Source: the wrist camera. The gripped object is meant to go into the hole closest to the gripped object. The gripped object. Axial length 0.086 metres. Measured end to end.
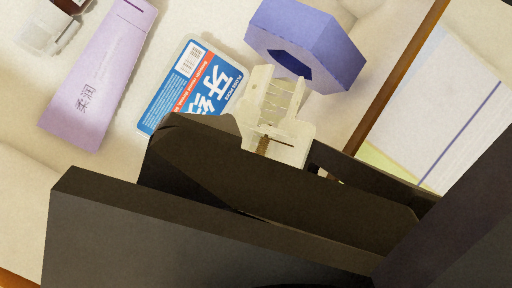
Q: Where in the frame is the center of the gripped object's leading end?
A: (282, 74)
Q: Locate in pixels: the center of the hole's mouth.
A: (291, 64)
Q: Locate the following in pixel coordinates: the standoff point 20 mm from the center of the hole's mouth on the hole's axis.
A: (274, 91)
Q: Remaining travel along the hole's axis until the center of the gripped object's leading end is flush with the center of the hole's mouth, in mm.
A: 11.4 mm
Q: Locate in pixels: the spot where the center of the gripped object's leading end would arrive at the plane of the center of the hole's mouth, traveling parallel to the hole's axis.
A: (292, 57)
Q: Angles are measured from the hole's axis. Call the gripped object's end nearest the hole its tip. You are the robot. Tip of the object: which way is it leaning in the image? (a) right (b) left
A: b
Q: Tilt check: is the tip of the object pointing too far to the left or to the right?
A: left
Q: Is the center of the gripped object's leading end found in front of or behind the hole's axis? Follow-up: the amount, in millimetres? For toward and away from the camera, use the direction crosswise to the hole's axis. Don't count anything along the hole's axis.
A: Unclear from this view: probably between 15.0 mm in front and 5.0 mm in front. A closer look or another angle would help.
